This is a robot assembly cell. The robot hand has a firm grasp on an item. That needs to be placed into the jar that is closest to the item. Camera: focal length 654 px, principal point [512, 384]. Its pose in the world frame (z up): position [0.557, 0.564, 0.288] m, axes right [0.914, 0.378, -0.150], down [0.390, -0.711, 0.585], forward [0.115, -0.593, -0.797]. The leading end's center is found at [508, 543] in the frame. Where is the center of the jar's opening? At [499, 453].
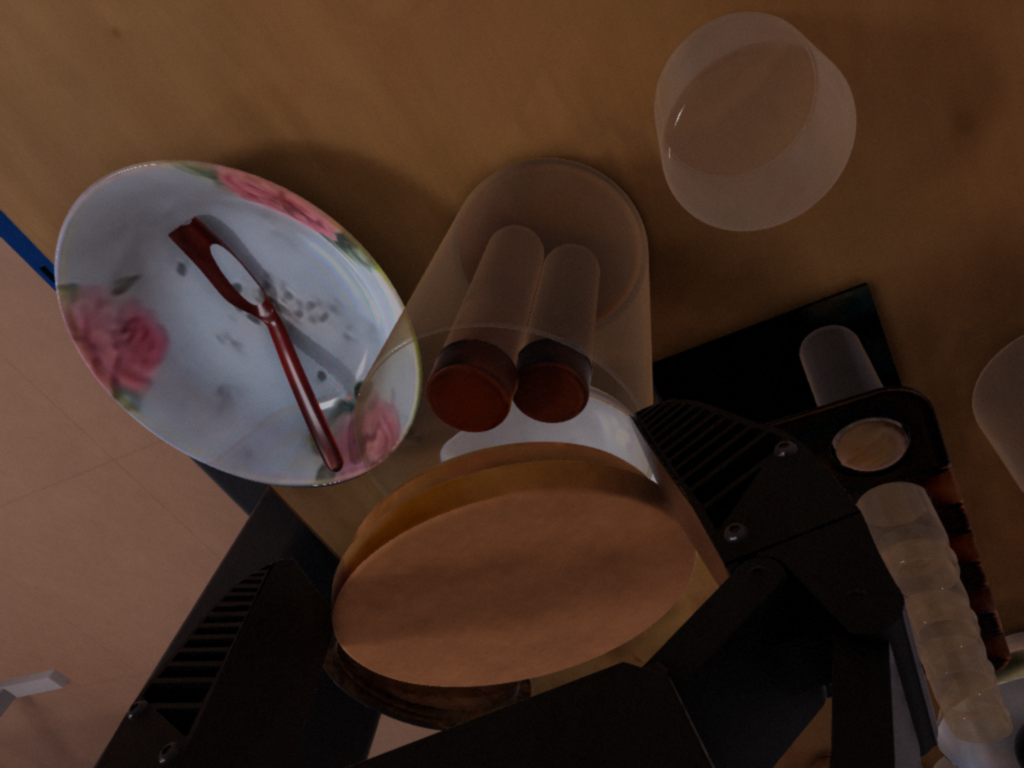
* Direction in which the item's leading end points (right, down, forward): [-0.19, -0.67, 0.71]
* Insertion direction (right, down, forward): [0.15, -0.58, 0.80]
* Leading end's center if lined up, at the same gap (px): [484, 517]
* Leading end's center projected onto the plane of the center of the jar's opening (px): [521, 478]
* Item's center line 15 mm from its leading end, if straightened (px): [500, 585]
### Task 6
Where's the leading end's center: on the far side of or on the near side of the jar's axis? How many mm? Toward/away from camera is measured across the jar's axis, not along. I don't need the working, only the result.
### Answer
9.0 mm to the far side
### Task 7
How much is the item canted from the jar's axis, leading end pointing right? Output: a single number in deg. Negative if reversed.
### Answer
-20.1
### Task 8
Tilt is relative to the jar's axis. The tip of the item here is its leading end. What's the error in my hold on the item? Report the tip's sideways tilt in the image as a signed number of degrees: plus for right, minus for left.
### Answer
-20.1°
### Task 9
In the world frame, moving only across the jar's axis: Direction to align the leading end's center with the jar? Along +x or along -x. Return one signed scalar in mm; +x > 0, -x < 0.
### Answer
-10.4
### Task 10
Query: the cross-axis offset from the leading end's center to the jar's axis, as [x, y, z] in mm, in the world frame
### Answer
[-10.4, 6.8, 0.0]
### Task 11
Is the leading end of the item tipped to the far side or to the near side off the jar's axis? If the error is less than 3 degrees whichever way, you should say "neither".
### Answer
Near side
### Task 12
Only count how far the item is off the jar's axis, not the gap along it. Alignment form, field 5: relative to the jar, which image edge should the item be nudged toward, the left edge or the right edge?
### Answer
Left edge
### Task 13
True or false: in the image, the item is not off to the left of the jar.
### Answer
True
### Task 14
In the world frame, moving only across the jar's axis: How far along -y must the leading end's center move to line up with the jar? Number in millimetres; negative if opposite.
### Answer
-6.8
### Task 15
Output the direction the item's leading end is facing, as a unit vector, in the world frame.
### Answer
[-0.35, -0.01, -0.94]
